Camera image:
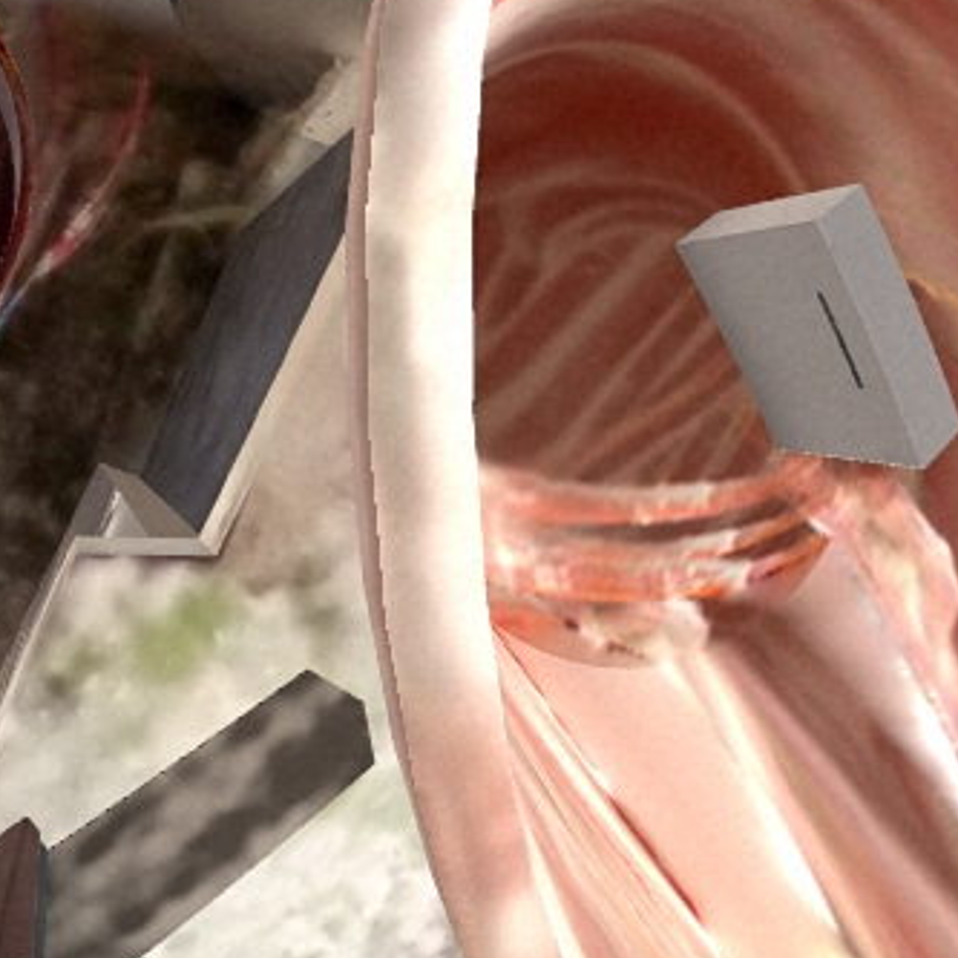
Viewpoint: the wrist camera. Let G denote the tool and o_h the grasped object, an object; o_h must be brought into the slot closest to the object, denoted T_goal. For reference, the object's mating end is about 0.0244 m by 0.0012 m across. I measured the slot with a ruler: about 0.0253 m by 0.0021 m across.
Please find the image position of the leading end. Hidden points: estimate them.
[362, 700]
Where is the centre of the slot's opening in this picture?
[841, 341]
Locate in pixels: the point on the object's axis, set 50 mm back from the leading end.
[154, 862]
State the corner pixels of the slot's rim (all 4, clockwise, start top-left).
[815, 292], [821, 292], [864, 389], [858, 388]
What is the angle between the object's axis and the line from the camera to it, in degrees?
81 degrees
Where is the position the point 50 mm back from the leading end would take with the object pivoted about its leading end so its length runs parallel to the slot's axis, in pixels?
[151, 853]
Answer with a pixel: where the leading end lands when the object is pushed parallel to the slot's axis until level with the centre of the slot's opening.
[828, 318]
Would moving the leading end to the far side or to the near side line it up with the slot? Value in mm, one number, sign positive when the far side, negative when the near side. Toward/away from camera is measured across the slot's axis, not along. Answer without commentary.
1.8
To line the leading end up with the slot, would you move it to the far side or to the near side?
Far side
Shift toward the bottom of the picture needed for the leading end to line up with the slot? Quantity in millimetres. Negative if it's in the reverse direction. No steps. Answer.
5.8
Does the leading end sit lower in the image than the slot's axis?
No
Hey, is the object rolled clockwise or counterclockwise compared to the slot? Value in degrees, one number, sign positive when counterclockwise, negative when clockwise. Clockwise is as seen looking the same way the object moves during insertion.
1
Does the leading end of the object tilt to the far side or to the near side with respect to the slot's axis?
Far side
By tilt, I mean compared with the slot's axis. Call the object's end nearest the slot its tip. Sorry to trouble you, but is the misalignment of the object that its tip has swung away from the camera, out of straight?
Yes
